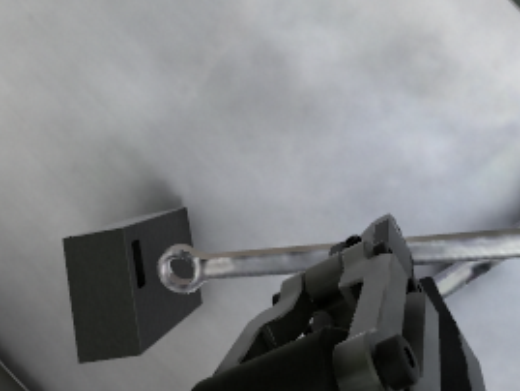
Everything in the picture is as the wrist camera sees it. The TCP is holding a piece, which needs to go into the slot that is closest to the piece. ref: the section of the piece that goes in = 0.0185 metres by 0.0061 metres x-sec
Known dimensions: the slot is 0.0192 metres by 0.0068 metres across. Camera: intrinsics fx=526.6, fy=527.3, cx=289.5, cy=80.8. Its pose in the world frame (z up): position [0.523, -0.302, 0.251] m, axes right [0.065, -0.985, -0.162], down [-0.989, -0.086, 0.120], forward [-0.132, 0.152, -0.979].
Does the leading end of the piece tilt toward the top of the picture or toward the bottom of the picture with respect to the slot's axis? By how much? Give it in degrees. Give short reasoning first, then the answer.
Leading end at (160,270)
50 mm back along its center line: (282,261)
If it were straight, that would be at (281,249)
The difference has a component of 11.2 px toward the bottom of the picture
At about 2.81 px/mm, that's 11.2 / 2.81 = 4.0 mm
Its rear end leans asin(4.0 / 50) = 5° that way, so its leading end points toward the top of the picture
So: 5° up

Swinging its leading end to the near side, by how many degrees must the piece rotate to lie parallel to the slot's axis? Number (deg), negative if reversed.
0

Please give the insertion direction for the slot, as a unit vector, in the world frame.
[-0.30, 0.95, 0.00]

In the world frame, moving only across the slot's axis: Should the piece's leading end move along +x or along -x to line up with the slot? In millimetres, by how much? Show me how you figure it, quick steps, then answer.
Move toward the bottom of the picture ≈ -4.0 mm, along [-0.88, -0.28, 0.37]
Move to the far side ≈ 9.9 mm, along [-0.35, -0.11, -0.93]
x: -4.0 × -0.88 + 9.9 × -0.35 = 0.1 mm
So: 0.1 mm +x

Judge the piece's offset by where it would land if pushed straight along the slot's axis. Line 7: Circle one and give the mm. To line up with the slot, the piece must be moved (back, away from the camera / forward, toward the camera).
Back, away from the camera, 9.9 mm

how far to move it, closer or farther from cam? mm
farther, 9.9 mm

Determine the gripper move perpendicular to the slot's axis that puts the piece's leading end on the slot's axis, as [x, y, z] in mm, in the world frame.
[0.1, 0.0, -10.6]

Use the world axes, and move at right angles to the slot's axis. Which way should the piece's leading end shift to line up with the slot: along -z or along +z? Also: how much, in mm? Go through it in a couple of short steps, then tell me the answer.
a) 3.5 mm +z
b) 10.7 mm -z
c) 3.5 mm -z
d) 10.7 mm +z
Move toward the bottom of the picture ≈ -4.0 mm, along [-0.88, -0.28, 0.37]
Move to the far side ≈ 9.9 mm, along [-0.35, -0.11, -0.93]
z: -4.0 × 0.37 + 9.9 × -0.93 = -10.7 mm
So: b

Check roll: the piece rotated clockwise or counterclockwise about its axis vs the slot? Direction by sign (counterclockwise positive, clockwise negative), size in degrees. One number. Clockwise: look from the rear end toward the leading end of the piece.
18

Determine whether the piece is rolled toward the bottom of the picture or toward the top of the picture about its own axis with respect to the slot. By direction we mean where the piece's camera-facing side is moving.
Down

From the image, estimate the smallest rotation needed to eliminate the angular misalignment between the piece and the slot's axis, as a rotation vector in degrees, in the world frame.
[2, 1, 4]

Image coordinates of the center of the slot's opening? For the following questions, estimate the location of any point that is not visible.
(138,263)

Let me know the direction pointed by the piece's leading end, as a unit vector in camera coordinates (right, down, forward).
[-0.97, 0.14, 0.21]

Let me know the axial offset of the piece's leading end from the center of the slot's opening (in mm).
14.5

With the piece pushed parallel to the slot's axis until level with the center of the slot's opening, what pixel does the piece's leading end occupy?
(126,275)
